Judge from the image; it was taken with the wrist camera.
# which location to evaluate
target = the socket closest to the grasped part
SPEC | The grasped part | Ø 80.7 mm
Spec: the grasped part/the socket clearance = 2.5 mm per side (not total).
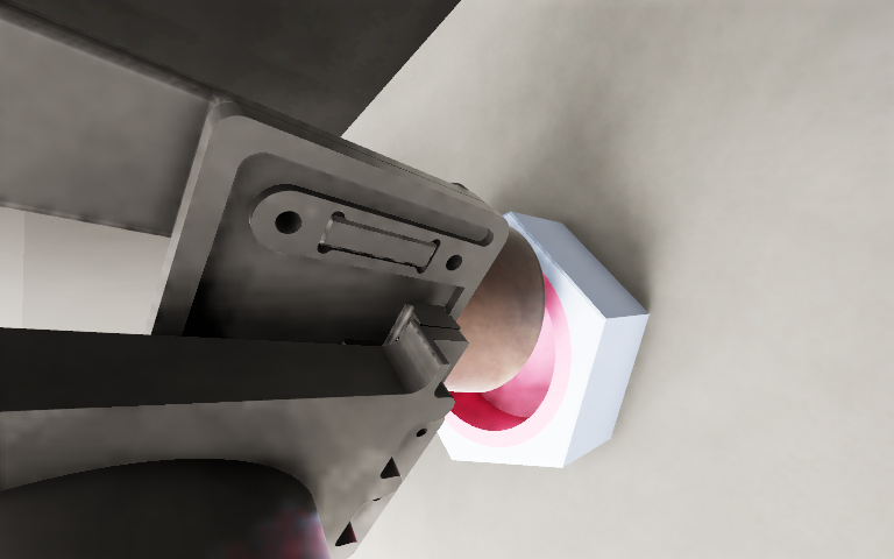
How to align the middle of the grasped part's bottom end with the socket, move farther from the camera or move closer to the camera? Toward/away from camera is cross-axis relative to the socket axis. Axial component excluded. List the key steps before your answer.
Leading end at [476, 304], socket at [479, 342]
Gap along the axis ≈ 9.1 mm
Pushed straight in, it lands at [488, 304]
Its miss has a component of 13.4 px closer to the camera
Scale that way ≈ 1.55 px/mm
Offset = 13.4 / 1.55 = 8.6 mm
Final answer: farther
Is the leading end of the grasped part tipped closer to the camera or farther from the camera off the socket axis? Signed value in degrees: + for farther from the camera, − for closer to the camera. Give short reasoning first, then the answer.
Leading end at [476, 304]
10 mm back along its center line: [461, 302]
If it were straight, that would be at [462, 305]
The difference has a component of 1.2 px farther from the camera
At about 1.6 px/mm, that's 1.2 / 1.6 = 0.7 mm
Its back end leans asin(0.7 / 10) = 4° that way, so its leading end points closer to the camera
Final answer: -4
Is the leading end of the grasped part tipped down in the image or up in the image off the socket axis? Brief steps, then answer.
Leading end at [476, 304]
10 mm back along its center line: [461, 302]
If it were straight, that would be at [462, 305]
The difference has a component of 3.2 px up in the image
At about 2.17 px/mm, that's 3.2 / 2.17 = 1.5 mm
Its back end leans asin(1.5 / 10) = 9° that way, so its leading end points down in the image
Final answer: down
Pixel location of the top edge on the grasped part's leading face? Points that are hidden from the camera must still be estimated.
[477, 224]
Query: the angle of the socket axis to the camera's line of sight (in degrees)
41 degrees
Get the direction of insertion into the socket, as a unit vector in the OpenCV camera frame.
[0.70, 0.02, 0.71]
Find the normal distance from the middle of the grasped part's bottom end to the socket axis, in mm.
20.4 mm
